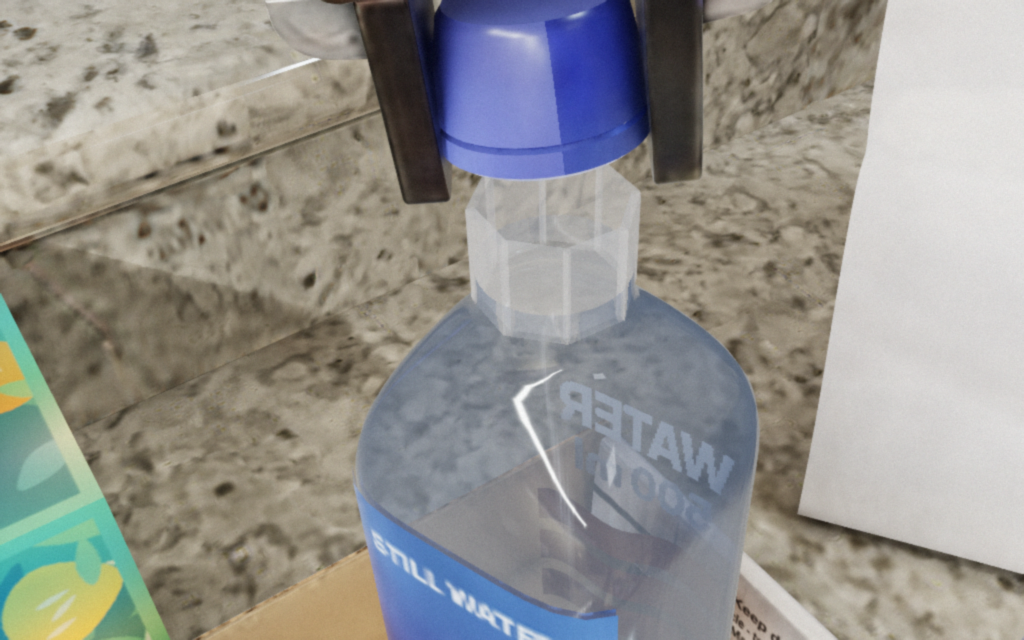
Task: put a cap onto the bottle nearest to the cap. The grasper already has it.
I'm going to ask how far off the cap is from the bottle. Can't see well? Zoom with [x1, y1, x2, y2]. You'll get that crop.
[280, 0, 700, 420]
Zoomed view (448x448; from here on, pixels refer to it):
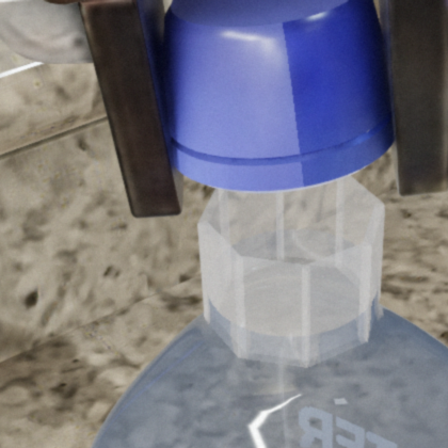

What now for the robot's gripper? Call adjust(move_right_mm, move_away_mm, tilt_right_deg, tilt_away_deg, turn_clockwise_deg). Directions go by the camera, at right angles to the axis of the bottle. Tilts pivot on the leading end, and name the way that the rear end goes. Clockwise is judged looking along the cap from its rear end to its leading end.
adjust(1.1, -7.4, 6, -8, 0)

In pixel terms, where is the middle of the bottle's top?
(291, 214)

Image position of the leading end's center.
(283, 145)

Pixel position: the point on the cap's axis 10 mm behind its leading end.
(275, 77)

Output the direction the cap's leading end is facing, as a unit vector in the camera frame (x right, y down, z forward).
[0.12, 0.83, 0.55]

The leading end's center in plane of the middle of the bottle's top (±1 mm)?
no

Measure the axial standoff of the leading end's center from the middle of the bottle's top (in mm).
7

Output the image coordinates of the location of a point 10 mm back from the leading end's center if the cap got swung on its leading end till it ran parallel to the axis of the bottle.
(282, 81)

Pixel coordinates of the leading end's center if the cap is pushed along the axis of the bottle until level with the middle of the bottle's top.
(284, 184)

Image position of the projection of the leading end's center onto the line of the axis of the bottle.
(291, 174)
